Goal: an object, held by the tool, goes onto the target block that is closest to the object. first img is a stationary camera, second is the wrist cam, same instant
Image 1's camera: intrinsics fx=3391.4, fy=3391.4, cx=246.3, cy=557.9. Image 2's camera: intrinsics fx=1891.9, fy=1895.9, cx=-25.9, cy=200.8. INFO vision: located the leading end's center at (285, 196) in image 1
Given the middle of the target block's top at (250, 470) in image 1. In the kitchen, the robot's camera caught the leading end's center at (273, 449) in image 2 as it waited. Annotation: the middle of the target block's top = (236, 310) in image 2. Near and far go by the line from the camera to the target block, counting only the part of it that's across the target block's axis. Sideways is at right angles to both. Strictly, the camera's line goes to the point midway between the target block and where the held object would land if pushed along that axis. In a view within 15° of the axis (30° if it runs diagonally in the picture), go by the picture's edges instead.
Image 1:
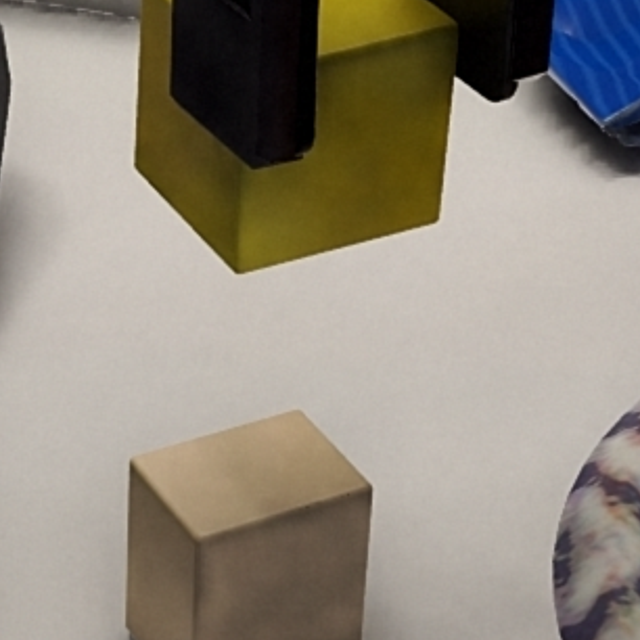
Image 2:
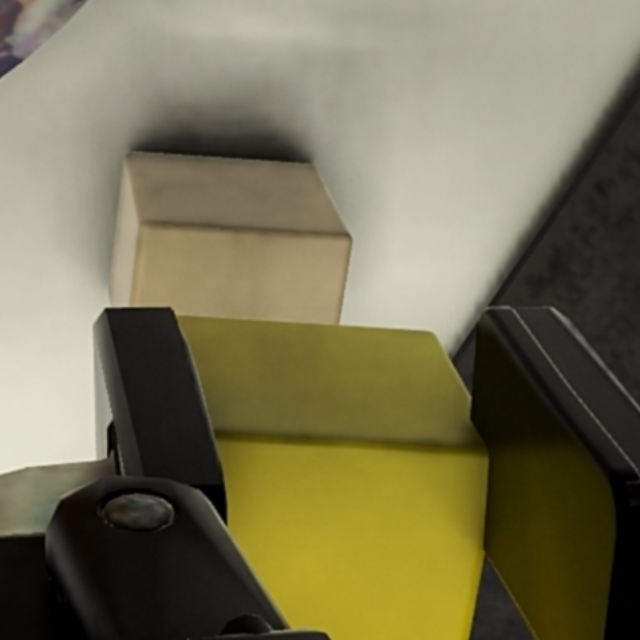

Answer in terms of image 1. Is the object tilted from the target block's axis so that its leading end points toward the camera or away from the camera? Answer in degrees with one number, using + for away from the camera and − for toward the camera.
+0.8

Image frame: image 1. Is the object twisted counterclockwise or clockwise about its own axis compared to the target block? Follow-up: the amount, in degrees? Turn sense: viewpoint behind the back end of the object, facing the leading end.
0.2° counterclockwise

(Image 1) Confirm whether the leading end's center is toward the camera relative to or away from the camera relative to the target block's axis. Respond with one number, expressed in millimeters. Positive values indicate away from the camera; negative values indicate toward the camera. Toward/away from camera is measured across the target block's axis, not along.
-0.3
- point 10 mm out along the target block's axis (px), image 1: (251, 408)
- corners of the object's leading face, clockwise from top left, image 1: (130, 169), (331, 120), (443, 224), (236, 279)
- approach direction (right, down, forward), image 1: [-0.01, 0.81, 0.59]
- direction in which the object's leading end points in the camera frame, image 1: [-0.03, 0.80, 0.60]
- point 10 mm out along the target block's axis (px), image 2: (249, 342)
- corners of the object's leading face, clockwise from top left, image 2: (145, 309), (436, 328), (394, 582), (116, 566)
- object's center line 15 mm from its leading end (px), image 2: (300, 517)
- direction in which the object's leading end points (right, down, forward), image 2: [-0.02, -0.31, 0.95]
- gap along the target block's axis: 42.8 mm
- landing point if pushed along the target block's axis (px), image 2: (212, 292)
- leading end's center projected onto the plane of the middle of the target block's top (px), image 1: (279, 471)
